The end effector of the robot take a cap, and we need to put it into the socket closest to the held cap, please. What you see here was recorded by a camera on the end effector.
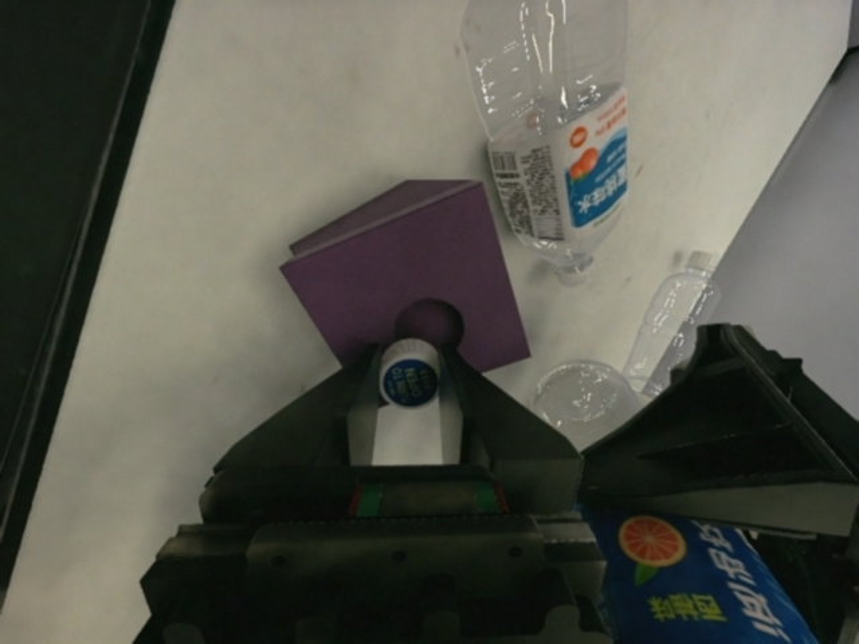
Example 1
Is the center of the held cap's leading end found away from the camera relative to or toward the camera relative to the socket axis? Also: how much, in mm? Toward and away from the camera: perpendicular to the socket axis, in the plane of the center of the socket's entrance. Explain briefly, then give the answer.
Leading end at (411, 366), socket at (429, 331)
Gap along the axis ≈ 4.1 mm
Pushed straight in, it lands at (411, 361)
Its miss has a component of 29.7 px away from the camera
Scale that way ≈ 1.72 px/mm
Offset = 29.7 / 1.72 = 17.3 mm
Final answer: Away, 17.3 mm

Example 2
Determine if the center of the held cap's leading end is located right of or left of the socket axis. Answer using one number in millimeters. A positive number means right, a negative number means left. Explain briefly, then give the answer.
Leading end at (411, 366), socket at (429, 331)
Gap along the axis ≈ 4.1 mm
Pushed straight in, it lands at (411, 361)
Its miss has a component of 18.9 px left
Scale that way ≈ 2.01 px/mm
Offset = 18.9 / 2.01 = 9.4 mm
Final answer: -9.4

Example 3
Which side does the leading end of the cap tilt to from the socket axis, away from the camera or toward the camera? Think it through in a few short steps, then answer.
If it were straight, the cap would be seen about 35° from end-on
It's seen about 29° from end-on
Its rear end leans 35 - 29 = 6° toward the camera, so its leading end points away from the camera
Final answer: Away

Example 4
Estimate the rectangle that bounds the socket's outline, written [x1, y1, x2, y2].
[393, 298, 464, 360]

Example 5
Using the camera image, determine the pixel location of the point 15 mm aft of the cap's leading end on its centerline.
(410, 382)

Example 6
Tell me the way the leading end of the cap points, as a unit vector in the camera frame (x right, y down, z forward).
[-0.05, -0.35, 0.93]

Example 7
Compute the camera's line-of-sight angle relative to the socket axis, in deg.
29°

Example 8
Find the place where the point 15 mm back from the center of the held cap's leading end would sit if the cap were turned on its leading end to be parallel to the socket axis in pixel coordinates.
(410, 385)
